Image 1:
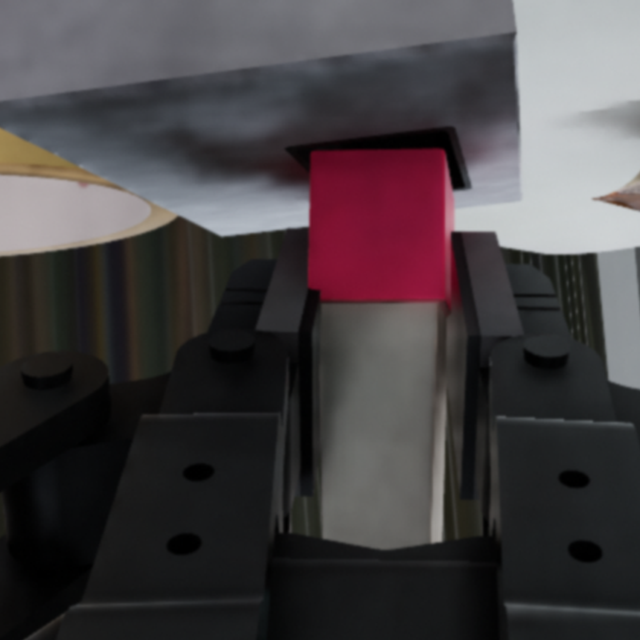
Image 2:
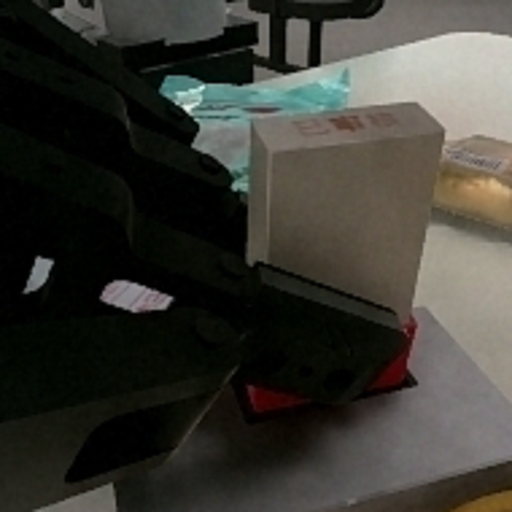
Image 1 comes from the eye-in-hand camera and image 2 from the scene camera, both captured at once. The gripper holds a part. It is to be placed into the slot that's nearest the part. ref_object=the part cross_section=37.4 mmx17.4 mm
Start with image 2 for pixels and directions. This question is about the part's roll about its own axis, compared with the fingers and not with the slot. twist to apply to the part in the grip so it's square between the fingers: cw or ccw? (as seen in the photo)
cw
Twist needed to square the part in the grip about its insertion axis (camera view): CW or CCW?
CW
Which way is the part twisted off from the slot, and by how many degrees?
Clockwise, 2°
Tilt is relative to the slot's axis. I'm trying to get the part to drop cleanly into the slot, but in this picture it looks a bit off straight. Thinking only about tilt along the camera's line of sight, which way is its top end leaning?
Toward the camera
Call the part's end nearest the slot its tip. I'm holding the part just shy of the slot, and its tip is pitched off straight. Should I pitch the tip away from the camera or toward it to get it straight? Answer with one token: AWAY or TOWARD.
TOWARD
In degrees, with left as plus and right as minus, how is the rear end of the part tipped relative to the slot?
-2°
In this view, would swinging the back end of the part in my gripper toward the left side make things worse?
No
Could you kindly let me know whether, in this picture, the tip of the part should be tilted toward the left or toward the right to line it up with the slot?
The tip should be tilted toward the right.
